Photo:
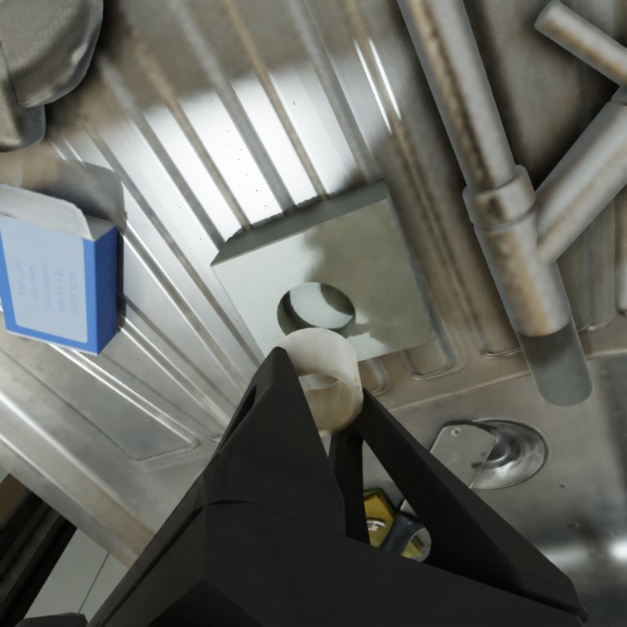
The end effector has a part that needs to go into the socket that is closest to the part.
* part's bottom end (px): x=313, y=362
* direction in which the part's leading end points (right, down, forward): [-0.03, -0.54, 0.84]
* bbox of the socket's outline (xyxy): [276, 282, 355, 349]

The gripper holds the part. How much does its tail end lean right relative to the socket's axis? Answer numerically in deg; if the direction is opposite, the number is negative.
8

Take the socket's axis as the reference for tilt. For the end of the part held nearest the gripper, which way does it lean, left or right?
right
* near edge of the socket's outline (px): x=322, y=282
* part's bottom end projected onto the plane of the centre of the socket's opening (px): x=320, y=317

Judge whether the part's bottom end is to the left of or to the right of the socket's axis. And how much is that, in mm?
2 mm right
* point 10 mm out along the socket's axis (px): x=313, y=331
